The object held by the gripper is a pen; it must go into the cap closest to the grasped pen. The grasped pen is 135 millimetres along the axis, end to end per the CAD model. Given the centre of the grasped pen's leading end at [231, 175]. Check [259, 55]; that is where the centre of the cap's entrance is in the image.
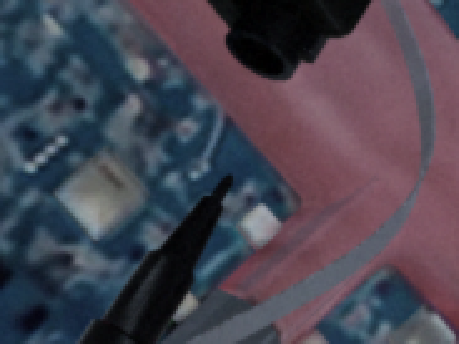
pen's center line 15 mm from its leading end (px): [171, 266]
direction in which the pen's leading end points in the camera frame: [0.55, -0.82, 0.14]
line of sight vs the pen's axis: 72°

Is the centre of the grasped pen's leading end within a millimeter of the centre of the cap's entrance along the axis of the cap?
no
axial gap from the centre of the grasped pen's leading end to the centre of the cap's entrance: 17.5 mm
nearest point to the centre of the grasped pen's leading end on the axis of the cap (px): [193, 156]
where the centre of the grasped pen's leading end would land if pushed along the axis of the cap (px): [297, 72]

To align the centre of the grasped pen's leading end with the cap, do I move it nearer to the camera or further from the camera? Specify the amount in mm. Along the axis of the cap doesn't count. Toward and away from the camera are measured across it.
2.1 mm further

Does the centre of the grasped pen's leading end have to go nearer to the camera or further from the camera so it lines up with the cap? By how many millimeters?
2.1 mm further

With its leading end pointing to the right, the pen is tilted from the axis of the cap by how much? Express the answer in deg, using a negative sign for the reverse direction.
1
